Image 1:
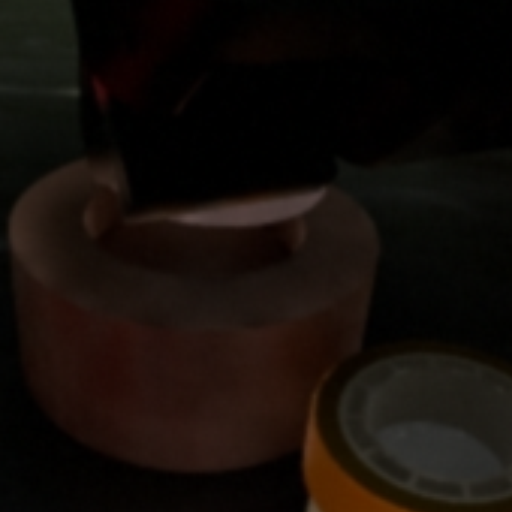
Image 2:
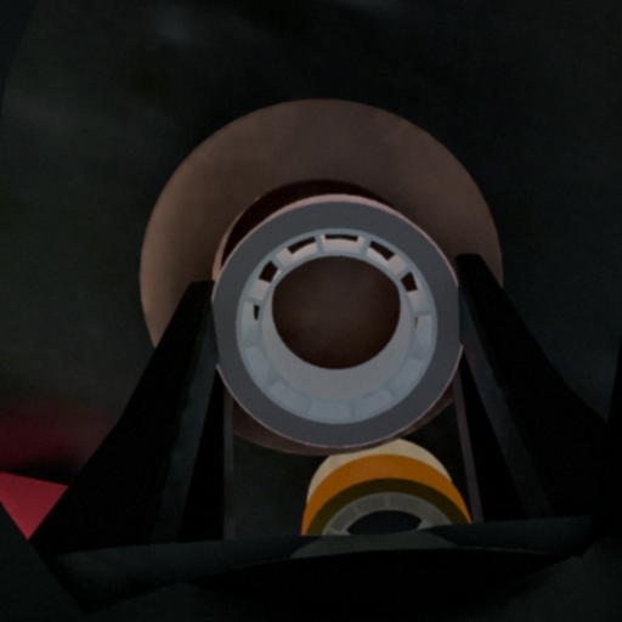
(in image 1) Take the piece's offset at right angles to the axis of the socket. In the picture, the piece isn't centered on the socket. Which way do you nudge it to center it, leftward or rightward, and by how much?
Leftward, 3.8 mm
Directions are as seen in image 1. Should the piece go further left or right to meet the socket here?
left
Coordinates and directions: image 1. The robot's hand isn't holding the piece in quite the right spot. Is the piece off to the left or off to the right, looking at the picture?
It's off to the right.
